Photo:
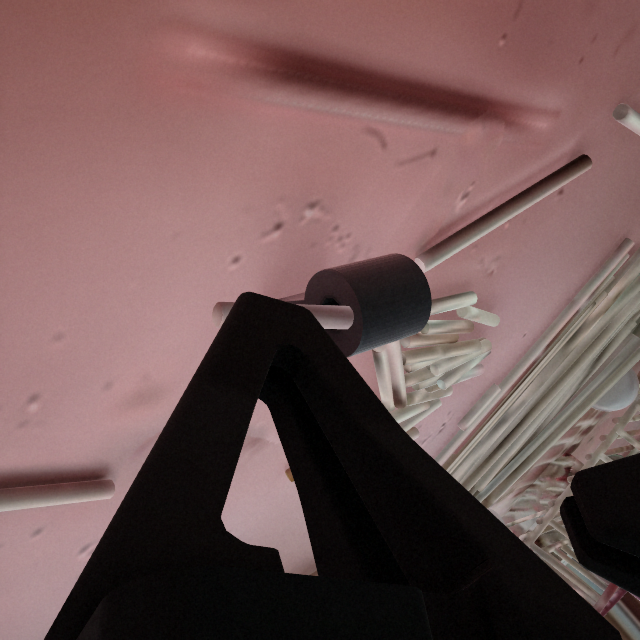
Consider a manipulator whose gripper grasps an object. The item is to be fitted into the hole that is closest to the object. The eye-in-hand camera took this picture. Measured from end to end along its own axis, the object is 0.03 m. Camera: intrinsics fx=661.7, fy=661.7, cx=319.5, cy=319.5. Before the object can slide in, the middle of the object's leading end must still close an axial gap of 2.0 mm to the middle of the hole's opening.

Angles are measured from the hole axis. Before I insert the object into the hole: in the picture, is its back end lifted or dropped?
Lifted
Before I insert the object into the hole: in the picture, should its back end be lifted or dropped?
Dropped
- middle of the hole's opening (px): (332, 314)
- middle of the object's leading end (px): (347, 317)
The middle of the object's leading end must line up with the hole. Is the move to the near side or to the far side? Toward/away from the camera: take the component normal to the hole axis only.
far side
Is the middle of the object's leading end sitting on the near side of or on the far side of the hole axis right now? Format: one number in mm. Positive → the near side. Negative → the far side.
7.5
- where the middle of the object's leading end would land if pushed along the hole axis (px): (355, 315)
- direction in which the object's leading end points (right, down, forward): [0.81, 0.02, 0.58]
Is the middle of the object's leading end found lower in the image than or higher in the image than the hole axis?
lower
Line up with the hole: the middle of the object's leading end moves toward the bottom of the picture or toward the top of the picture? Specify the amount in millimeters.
1.6 mm up
